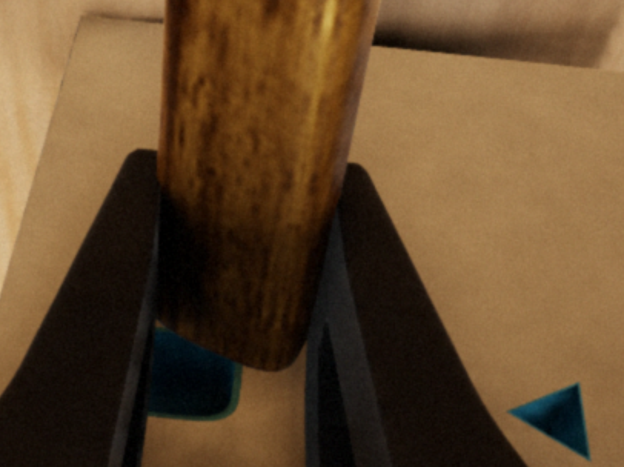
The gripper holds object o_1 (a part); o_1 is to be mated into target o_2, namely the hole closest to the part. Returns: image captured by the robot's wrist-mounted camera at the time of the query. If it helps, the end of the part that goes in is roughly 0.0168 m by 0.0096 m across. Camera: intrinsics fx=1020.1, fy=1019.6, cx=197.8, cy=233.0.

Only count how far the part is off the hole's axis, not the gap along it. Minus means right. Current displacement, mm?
-8.0 mm
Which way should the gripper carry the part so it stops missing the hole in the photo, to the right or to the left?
It should carry it to the left.
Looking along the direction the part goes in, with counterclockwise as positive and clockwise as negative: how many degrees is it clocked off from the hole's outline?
-19.9°
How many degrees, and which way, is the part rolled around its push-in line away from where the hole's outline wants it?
19.9° clockwise.
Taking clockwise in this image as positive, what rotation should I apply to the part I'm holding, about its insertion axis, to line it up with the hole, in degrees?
-19.9°
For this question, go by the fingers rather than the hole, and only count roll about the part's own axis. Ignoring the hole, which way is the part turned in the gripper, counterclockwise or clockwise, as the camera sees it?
It's turned clockwise in the gripper.
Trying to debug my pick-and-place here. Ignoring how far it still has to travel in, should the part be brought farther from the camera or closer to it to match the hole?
Farther
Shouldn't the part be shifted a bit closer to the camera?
No
